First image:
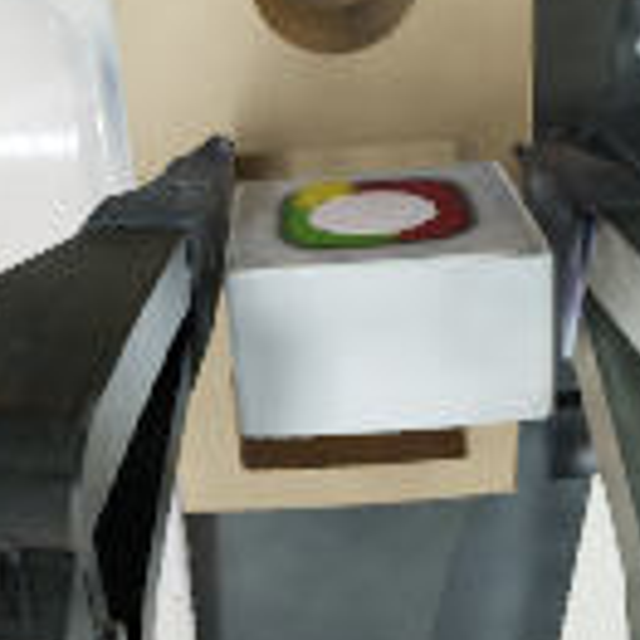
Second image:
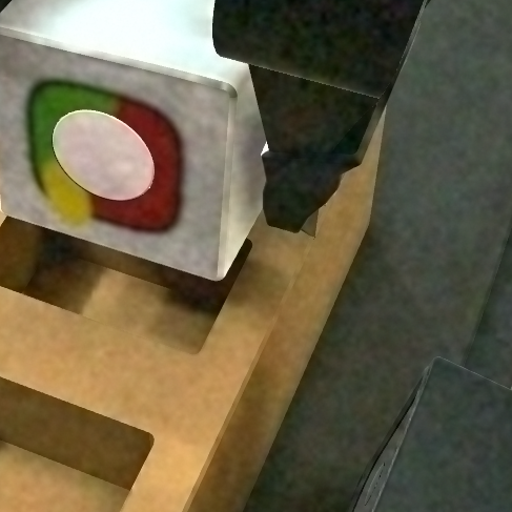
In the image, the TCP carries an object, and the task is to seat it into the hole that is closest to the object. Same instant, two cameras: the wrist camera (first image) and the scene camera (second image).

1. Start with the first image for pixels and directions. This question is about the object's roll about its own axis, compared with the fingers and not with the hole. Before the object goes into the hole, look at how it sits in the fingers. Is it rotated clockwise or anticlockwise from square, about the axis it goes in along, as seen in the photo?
It's rotated anticlockwise from square.

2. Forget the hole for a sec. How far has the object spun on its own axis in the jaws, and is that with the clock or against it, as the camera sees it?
3.8 degrees against the clock

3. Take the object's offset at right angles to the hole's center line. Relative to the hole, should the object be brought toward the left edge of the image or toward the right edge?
It should be brought toward the left edge.

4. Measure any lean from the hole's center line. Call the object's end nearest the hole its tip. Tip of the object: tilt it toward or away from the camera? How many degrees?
Toward, 9.2°

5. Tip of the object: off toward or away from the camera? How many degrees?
Away, 9.2°

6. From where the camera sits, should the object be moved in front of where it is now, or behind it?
behind
